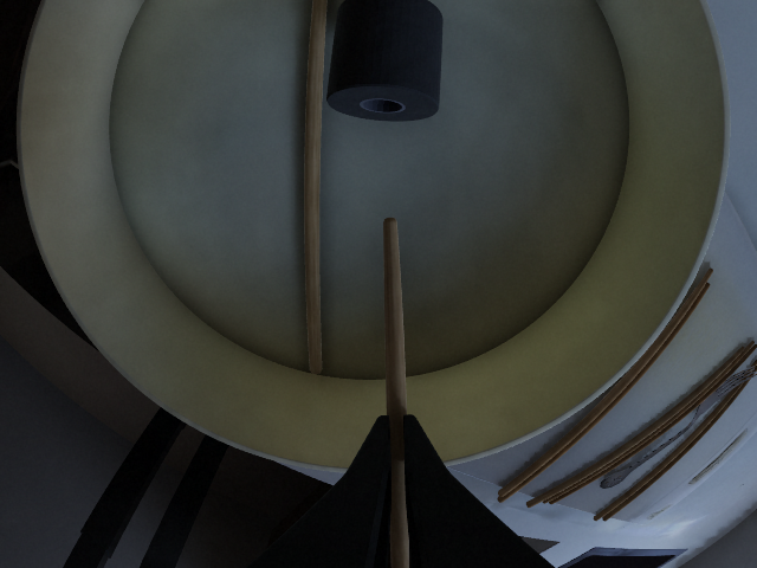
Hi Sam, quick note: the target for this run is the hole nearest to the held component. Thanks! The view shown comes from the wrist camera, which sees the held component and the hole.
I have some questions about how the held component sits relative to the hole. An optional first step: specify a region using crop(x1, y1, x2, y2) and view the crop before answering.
crop(300, 10, 620, 330)
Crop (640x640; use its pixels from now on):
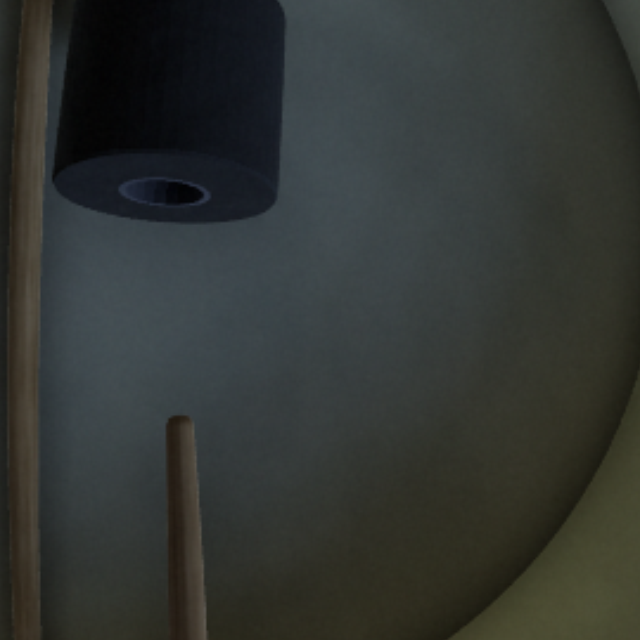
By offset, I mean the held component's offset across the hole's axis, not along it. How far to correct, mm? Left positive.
4.3 mm
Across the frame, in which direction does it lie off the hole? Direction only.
right
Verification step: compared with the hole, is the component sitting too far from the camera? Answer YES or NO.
YES
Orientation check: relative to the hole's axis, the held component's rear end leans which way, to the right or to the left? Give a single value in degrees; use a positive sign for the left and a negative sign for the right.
-7
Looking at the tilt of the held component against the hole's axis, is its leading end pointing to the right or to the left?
left
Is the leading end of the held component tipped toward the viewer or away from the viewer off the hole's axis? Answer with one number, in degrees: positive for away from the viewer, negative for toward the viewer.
+3
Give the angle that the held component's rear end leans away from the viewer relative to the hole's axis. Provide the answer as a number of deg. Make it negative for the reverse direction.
-3
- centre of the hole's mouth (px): [164, 193]
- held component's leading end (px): [179, 414]
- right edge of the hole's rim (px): [204, 196]
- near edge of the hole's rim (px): [164, 180]
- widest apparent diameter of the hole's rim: 79 px
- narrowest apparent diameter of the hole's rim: 24 px
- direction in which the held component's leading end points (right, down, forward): [-0.04, -0.99, -0.12]
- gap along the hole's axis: 29.7 mm
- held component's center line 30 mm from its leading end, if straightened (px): [161, 632]
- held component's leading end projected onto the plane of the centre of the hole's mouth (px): [196, 200]
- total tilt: 7 degrees
